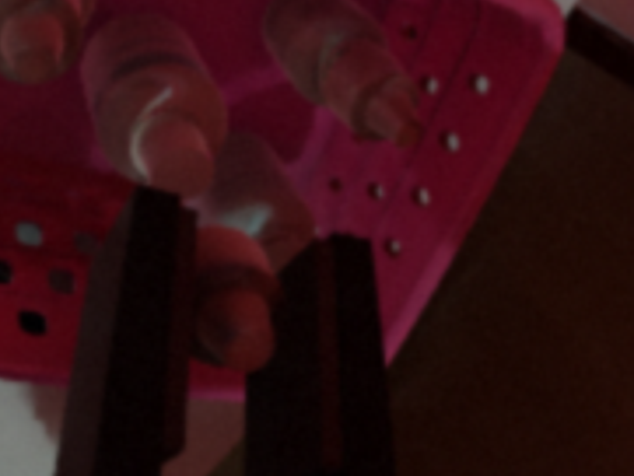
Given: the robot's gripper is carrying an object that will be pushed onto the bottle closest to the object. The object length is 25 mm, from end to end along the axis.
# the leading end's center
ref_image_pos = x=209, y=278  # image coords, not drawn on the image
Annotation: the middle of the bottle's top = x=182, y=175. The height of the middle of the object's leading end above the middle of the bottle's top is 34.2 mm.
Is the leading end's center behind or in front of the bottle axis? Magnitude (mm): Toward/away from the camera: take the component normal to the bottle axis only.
In front, 3 mm
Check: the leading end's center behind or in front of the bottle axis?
In front
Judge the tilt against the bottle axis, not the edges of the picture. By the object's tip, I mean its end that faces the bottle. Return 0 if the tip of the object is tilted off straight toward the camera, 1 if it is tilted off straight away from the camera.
1
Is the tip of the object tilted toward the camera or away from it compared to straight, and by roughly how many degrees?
Away from the camera, 16°
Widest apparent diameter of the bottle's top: 65 px
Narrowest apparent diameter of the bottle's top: 53 px
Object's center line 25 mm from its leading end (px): x=247, y=350
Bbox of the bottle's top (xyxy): [150, 147, 214, 202]
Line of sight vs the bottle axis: 35°
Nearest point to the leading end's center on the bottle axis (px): x=228, y=282
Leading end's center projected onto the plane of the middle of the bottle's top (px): x=167, y=170
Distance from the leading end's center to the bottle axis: 4 mm
